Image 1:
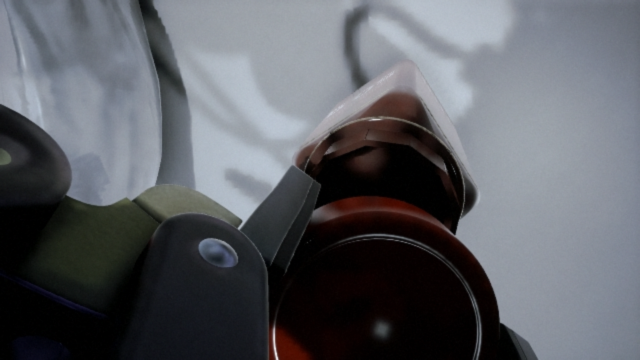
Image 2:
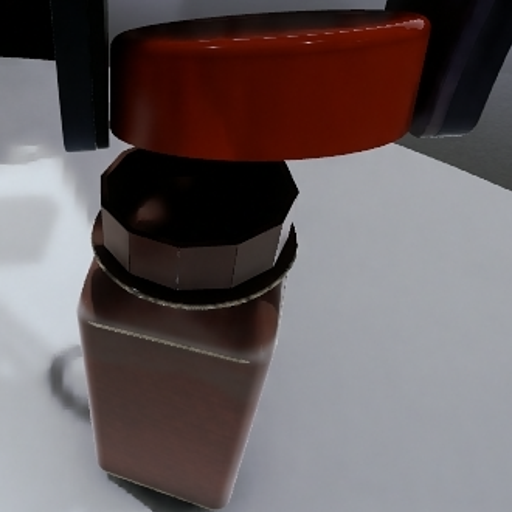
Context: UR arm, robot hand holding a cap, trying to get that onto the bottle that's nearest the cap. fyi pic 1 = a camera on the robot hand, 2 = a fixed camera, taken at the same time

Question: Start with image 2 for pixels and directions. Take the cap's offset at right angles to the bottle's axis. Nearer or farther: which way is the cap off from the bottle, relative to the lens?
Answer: Nearer

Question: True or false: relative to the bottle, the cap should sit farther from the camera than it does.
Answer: True

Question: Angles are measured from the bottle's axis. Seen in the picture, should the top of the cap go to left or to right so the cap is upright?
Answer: right

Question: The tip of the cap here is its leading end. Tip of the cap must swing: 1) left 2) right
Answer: 1

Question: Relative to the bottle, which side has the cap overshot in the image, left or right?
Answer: Right

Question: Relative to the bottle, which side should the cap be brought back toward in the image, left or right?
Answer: Left

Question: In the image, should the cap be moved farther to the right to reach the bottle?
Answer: No

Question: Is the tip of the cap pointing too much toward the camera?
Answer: Yes

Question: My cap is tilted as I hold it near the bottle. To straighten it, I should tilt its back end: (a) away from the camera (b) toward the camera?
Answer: b
